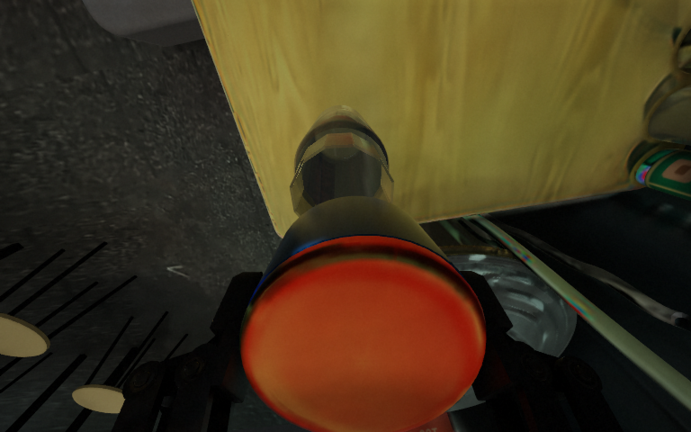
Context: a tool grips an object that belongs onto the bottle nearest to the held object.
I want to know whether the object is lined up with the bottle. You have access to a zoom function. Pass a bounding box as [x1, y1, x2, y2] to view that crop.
[180, 80, 530, 430]
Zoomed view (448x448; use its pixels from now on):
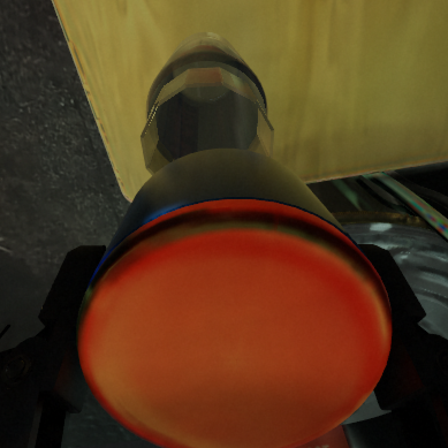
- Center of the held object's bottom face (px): (223, 242)
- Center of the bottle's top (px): (207, 149)
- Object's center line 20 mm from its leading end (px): (227, 284)
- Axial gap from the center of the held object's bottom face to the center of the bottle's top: 40.7 mm
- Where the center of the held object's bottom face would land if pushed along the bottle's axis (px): (217, 178)
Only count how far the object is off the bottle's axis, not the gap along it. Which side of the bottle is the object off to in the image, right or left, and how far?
Right, 3.5 mm
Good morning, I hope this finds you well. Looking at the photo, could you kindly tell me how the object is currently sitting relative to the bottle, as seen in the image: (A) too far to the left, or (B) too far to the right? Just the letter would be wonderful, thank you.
B
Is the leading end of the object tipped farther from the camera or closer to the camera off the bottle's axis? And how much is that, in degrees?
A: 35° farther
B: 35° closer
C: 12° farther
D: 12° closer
C
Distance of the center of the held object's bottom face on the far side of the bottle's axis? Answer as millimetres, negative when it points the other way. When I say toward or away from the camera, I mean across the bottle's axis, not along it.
14.4
